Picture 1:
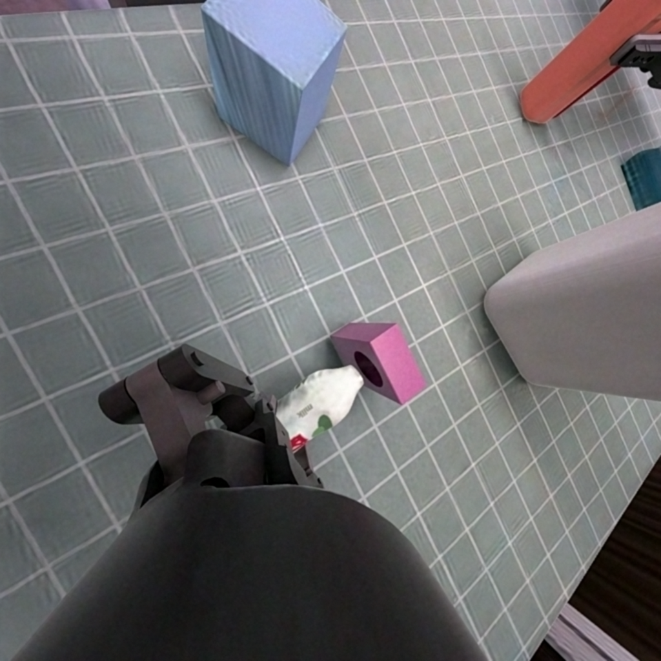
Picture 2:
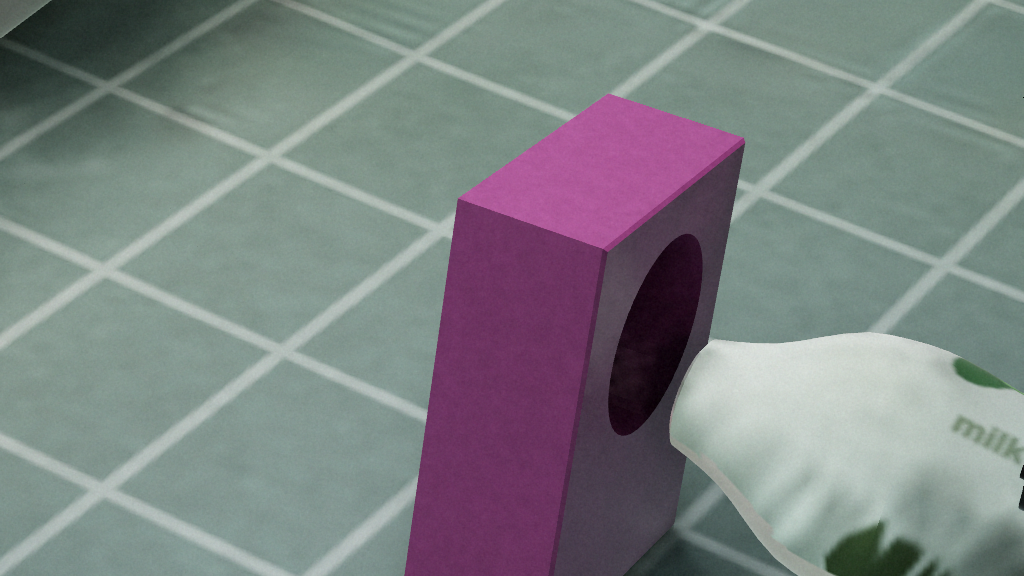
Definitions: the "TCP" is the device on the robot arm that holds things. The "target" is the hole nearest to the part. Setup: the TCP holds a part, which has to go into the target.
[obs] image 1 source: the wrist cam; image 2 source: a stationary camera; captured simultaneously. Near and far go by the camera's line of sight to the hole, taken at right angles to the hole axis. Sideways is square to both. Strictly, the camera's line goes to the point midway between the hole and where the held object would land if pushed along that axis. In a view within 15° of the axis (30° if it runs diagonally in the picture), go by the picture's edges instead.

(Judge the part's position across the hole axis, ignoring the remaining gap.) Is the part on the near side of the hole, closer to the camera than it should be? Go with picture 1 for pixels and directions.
No

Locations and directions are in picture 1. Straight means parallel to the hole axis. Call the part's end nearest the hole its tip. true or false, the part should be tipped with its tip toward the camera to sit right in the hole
false

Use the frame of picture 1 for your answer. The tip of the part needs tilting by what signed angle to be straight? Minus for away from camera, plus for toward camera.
-4°
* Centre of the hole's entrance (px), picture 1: (367, 369)
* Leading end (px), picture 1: (357, 373)
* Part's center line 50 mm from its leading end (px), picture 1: (301, 414)
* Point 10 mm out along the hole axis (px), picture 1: (357, 377)
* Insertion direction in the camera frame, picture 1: [0.80, -0.52, 0.30]
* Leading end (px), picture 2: (690, 390)
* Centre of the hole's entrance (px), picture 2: (656, 335)
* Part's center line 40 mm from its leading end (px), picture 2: (940, 494)
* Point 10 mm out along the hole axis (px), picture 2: (718, 357)
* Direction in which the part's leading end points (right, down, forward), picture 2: [-0.88, -0.36, 0.31]
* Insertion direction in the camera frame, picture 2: [-0.88, -0.31, 0.35]
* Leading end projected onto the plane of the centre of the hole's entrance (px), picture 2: (653, 377)
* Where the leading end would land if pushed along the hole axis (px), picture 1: (363, 369)

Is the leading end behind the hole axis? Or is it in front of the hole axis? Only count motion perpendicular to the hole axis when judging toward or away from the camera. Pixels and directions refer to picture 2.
Behind

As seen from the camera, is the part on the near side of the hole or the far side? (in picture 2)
far

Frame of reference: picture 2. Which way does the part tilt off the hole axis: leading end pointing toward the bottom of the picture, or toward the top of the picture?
Up

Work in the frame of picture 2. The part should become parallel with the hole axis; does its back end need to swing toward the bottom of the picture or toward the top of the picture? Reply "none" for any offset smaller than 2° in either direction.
Up
